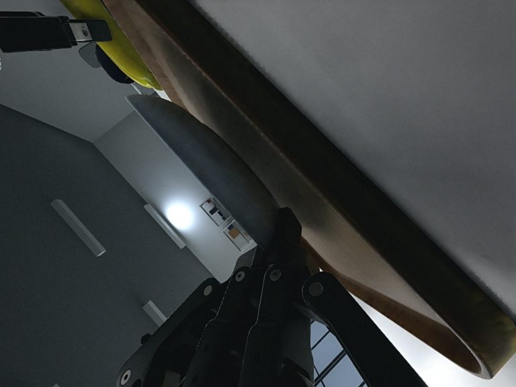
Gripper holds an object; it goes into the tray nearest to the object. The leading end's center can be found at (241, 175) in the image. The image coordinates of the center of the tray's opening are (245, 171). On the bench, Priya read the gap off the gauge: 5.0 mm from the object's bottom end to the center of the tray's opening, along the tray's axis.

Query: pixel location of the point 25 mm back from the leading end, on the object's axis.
(220, 193)
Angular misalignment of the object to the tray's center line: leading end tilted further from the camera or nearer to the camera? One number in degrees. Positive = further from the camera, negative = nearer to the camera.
2
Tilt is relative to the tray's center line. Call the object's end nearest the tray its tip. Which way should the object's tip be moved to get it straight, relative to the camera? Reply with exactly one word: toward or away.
toward
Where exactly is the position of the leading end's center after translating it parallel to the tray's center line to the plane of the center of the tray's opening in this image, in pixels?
(245, 172)
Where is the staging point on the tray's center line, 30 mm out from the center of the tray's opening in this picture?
(220, 193)
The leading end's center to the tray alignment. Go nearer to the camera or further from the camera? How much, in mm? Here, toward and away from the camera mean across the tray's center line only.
Unclear from this view: somewhere between 26.0 mm nearer and 2.0 mm further. A closer look or another angle would help.
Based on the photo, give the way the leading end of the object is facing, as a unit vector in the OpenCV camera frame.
[0.73, -0.67, 0.14]
